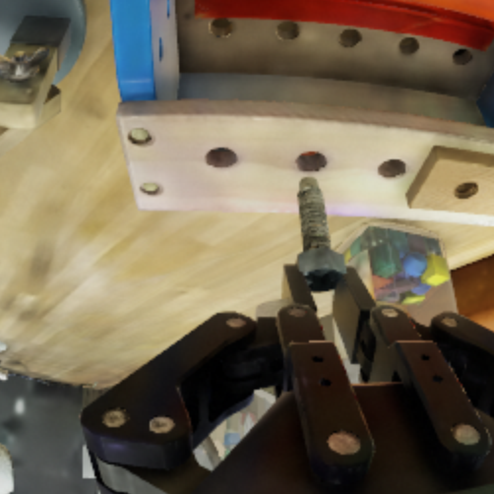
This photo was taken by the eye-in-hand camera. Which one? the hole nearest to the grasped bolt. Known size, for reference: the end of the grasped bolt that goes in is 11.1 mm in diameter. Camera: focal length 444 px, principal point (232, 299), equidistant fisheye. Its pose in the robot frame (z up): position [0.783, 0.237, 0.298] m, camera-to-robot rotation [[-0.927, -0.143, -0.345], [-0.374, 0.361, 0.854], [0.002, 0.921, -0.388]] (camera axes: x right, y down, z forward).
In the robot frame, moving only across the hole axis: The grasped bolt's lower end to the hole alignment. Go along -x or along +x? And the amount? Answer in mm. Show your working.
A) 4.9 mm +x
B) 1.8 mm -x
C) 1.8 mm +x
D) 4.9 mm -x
Move right ≈ 2.3 mm, along [-0.82, -0.57, 0.00]
Move farther from the camera ≈ -0.2 mm, along [-0.57, 0.82, 0.00]
x: 2.3 × -0.82 + -0.2 × -0.57 = -1.8 mm
So: B

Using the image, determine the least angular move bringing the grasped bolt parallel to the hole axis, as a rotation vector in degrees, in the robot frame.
[-5, -2, 0]

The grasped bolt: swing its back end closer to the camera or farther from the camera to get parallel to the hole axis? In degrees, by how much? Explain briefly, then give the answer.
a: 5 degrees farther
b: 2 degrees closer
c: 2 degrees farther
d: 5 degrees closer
If it were straight, the grasped bolt would be seen about 53° from end-on
It's seen about 48° from end-on
Its back end leans 53 - 48 = 5° closer to the camera, so its leading end points farther from the camera
So: a

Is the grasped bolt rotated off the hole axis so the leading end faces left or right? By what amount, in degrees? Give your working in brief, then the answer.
Leading end at (308, 182)
50 mm back along its center line: (320, 279)
If it were straight, that would be at (319, 284)
The difference has a component of 2.1 px right
At about 2.59 px/mm, that's 2.1 / 2.59 = 0.8 mm
Its back end leans asin(0.8 / 50) = 1° that way, so its leading end points left
So: Left, 1 degree

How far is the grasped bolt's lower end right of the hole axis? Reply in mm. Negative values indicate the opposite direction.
-2.3

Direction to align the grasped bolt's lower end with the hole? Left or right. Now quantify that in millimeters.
Right, 2.3 mm
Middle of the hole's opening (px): (310, 162)
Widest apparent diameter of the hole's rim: 31 px
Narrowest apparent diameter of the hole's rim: 20 px
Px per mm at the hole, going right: 2.2
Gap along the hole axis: 11.2 mm
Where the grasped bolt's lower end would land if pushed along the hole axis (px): (305, 163)
